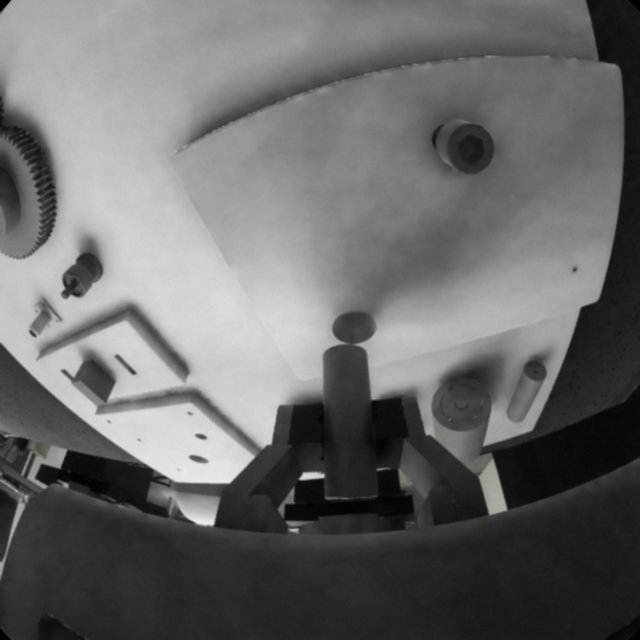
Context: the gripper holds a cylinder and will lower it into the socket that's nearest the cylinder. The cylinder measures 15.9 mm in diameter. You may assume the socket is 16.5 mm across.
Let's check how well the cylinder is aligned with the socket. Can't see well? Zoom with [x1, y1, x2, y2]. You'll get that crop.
[180, 290, 490, 600]
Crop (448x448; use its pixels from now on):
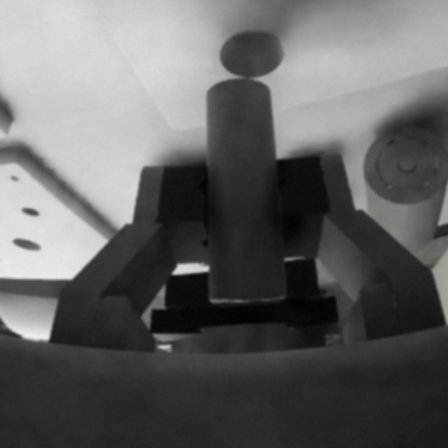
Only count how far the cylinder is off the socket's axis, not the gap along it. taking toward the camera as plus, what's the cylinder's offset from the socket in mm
-1.9 mm
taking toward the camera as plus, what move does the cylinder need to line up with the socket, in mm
+1.9 mm
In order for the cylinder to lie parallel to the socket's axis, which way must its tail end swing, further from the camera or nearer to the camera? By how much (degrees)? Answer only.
14° nearer
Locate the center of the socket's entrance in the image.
(252, 55)
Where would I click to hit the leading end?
(238, 93)
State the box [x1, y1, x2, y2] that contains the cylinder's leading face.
[205, 77, 270, 107]
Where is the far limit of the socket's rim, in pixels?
(254, 77)
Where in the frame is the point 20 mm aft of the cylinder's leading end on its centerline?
(242, 170)
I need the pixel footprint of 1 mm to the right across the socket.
3.8
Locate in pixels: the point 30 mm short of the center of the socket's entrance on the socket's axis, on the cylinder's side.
(262, 150)
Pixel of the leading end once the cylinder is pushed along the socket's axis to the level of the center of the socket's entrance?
(236, 62)
